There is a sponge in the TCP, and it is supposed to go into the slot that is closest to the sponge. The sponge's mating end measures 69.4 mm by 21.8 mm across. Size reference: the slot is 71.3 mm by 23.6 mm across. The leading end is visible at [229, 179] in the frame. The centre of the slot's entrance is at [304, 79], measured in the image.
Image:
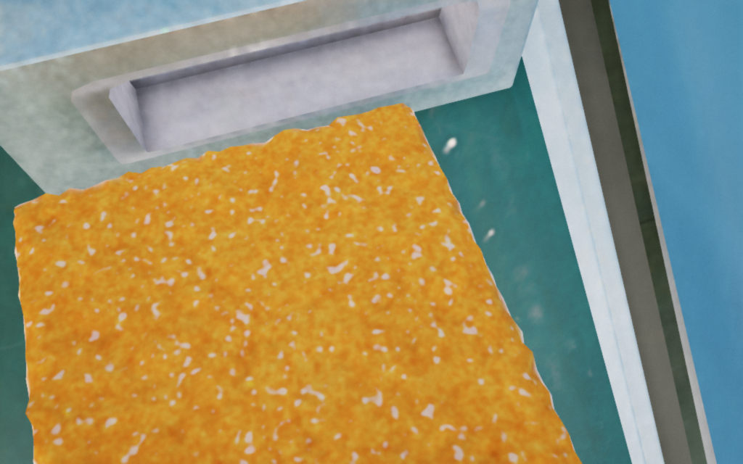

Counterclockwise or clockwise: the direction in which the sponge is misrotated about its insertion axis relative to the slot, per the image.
clockwise

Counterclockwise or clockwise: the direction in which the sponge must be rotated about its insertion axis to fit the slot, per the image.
counterclockwise

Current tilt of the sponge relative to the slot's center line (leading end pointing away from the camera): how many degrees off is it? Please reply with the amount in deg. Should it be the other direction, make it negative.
7

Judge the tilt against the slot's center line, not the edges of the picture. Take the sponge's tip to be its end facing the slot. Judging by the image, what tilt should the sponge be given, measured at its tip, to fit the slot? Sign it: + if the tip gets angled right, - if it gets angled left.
2°

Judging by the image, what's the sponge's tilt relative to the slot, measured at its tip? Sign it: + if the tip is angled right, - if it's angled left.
-2°

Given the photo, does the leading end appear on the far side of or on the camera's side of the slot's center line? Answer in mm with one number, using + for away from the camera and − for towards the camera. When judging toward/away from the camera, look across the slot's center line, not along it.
-3

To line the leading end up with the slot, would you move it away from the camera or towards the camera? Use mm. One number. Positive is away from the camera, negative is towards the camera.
3

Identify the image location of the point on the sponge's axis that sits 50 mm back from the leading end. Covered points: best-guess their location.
[304, 446]

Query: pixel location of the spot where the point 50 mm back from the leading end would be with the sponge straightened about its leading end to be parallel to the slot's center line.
[296, 457]

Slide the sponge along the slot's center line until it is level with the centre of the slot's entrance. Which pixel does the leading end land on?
[208, 94]
